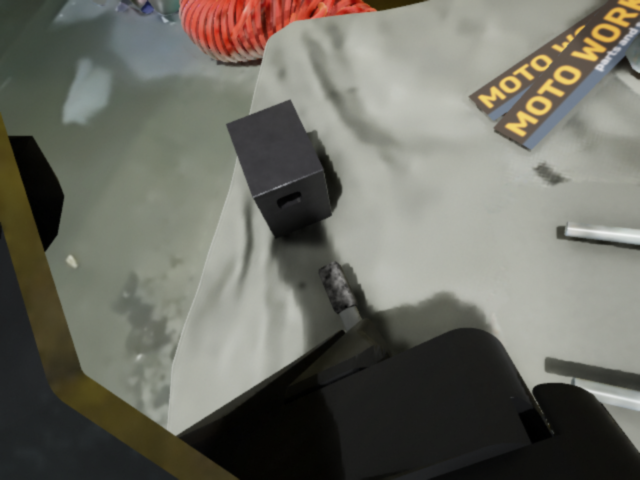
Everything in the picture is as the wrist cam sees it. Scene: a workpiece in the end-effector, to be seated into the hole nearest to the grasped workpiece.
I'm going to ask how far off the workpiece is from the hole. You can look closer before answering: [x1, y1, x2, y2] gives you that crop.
[200, 180, 390, 370]
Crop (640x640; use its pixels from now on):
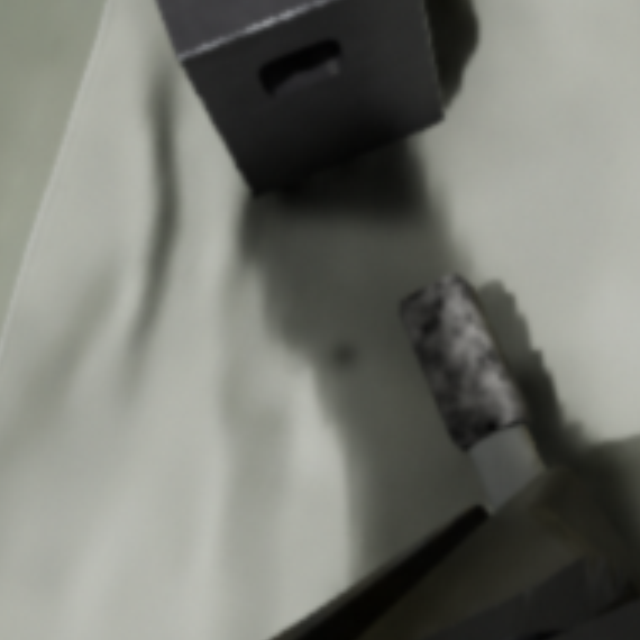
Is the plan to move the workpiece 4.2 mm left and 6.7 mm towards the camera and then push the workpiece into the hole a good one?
No. Turn the workpiece 14° clockwise, as seen from its rear end. Then make that move, and push it straight in.
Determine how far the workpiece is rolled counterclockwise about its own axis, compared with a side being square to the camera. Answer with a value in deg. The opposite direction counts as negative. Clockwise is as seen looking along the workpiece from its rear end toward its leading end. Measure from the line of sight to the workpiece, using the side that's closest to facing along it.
+12
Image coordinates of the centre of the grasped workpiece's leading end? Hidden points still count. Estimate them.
(431, 288)
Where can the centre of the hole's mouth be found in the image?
(302, 68)
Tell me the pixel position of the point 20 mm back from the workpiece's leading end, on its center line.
(498, 441)
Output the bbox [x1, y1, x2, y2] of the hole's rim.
[258, 39, 344, 96]
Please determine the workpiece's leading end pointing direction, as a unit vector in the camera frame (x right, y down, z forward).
[-0.36, -0.83, 0.41]
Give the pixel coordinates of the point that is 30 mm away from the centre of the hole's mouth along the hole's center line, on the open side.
(388, 277)
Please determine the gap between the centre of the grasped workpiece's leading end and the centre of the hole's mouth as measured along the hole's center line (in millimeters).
30.8 mm
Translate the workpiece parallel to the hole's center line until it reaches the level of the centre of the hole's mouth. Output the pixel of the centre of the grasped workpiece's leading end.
(343, 80)
